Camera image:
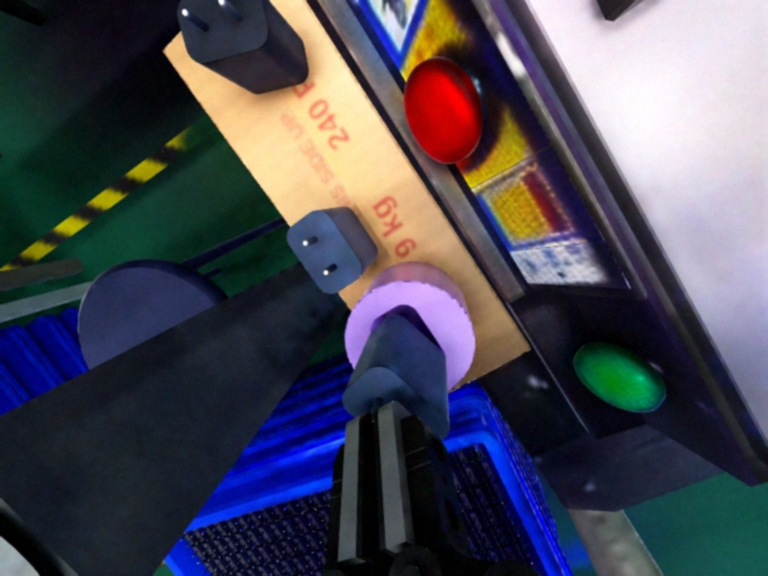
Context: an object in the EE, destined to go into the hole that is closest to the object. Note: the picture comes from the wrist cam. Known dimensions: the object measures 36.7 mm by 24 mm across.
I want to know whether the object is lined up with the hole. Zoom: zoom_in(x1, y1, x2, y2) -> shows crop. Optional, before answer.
zoom_in(320, 260, 480, 420)
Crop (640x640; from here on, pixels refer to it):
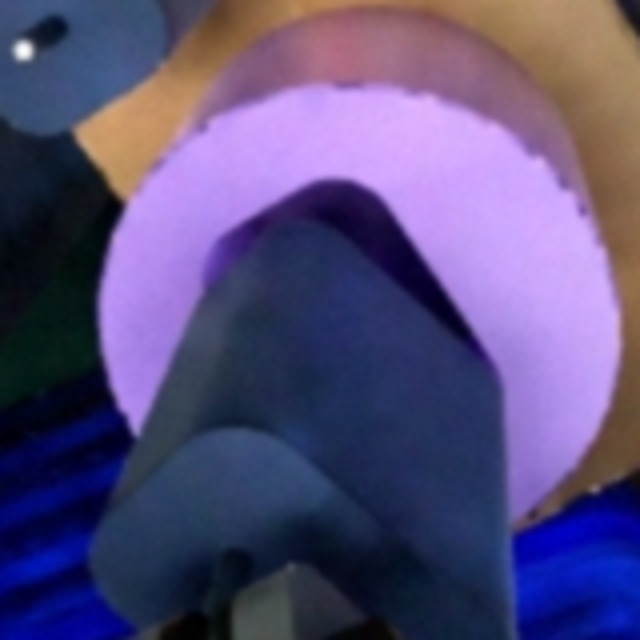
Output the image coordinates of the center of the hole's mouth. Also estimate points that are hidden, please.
(352, 337)
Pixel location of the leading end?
(346, 360)
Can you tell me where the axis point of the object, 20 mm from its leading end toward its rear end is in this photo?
(331, 448)
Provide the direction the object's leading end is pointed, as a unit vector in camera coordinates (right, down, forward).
[0.15, -0.30, 0.94]
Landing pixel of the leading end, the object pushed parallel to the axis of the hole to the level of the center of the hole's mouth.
(347, 357)
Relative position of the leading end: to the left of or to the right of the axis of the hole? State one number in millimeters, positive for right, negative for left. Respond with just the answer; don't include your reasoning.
-0.2
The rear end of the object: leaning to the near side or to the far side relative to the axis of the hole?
Far side
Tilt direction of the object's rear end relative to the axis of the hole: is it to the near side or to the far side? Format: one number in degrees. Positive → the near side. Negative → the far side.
-2
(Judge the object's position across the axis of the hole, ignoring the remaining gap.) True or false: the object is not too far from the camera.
False
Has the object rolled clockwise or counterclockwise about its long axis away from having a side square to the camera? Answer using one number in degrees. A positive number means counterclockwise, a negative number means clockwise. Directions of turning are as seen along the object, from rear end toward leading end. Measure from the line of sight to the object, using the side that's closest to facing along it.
-34
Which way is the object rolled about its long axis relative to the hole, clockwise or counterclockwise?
Counterclockwise
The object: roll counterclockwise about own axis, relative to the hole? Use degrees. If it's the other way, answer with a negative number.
14
